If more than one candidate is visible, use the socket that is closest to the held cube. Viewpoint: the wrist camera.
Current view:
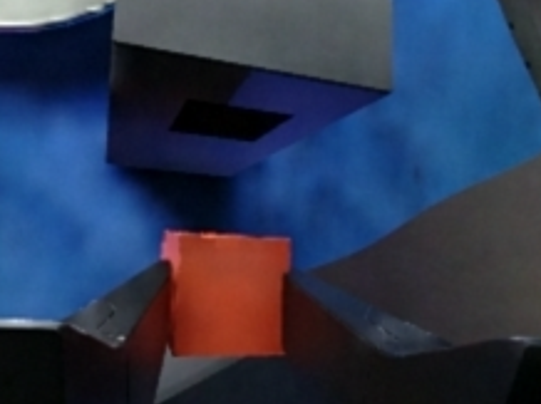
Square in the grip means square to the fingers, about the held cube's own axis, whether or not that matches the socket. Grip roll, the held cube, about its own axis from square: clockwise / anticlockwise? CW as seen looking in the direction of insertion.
Clockwise
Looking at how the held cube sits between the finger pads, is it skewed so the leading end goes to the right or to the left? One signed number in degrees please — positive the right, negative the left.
1.1
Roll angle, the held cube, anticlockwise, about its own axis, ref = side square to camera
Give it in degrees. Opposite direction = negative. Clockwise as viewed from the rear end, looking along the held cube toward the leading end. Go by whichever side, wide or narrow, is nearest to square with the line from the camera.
-17.2
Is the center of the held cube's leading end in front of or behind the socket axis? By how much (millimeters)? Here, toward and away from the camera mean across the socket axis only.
Hard to tell from this view: somewhere between 8.0 mm in front and 2.0 mm behind. A closer look or another angle would help.
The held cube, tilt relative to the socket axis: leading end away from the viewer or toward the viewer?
Toward
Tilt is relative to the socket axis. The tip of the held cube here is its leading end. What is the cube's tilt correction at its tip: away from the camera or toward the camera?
The tip needs 3.1° away from the camera.
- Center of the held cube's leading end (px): (221, 234)
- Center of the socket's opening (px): (225, 123)
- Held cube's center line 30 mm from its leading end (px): (216, 339)
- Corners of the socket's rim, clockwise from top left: (187, 98), (295, 115), (254, 142), (167, 131)
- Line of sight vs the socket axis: 70.8°
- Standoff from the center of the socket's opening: 33.6 mm
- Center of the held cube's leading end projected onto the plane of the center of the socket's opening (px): (226, 123)
